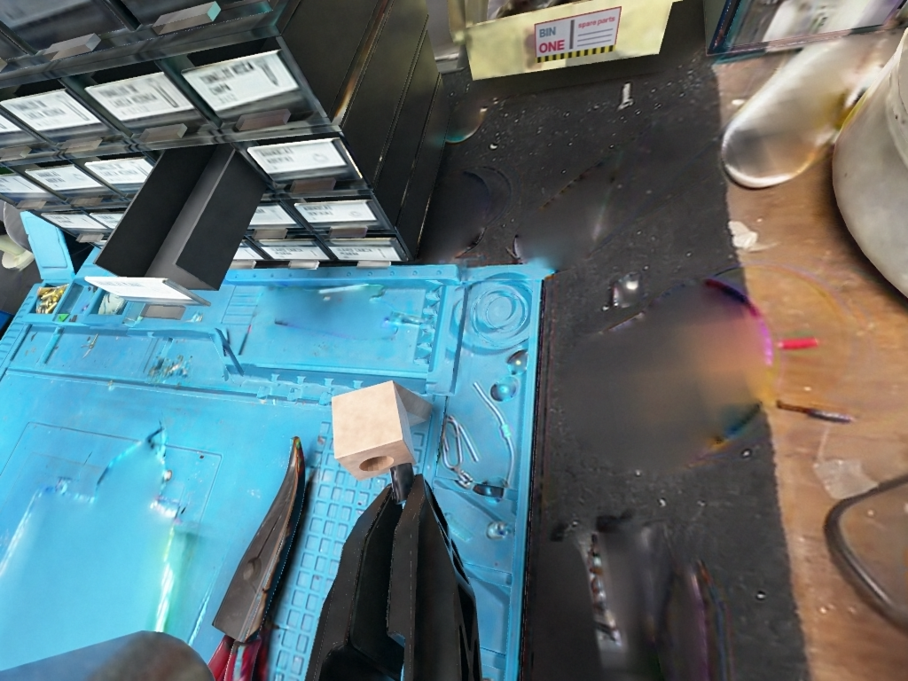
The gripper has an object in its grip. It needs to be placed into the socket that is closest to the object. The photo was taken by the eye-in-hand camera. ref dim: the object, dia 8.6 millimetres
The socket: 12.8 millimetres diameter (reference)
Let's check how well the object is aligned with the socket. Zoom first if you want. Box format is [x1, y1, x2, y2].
[330, 420, 470, 560]
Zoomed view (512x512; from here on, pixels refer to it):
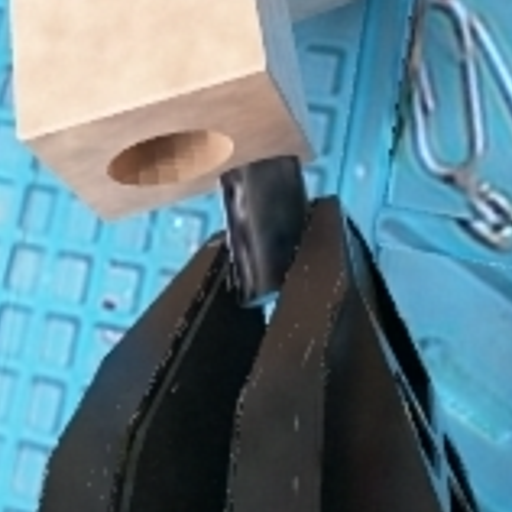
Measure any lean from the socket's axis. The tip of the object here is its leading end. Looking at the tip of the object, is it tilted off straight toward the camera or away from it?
Toward
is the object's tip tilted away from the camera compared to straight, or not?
no
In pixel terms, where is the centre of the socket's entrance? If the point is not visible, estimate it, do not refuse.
(171, 159)
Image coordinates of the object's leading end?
(259, 168)
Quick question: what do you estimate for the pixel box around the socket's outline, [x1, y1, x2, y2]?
[107, 130, 233, 186]
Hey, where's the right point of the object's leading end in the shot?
(300, 157)
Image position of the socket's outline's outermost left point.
(107, 173)
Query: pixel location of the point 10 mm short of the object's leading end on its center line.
(278, 269)
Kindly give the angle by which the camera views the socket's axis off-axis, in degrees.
68°
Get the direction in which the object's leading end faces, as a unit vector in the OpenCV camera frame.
[-0.26, -0.85, 0.46]
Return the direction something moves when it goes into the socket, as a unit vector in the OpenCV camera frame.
[-0.25, -0.74, 0.62]
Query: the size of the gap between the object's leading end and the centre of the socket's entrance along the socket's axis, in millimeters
3.1 mm
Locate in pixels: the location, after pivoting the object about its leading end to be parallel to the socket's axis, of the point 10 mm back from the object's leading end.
(275, 266)
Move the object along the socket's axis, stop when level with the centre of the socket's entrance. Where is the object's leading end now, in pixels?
(254, 140)
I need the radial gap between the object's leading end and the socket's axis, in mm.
8.6 mm
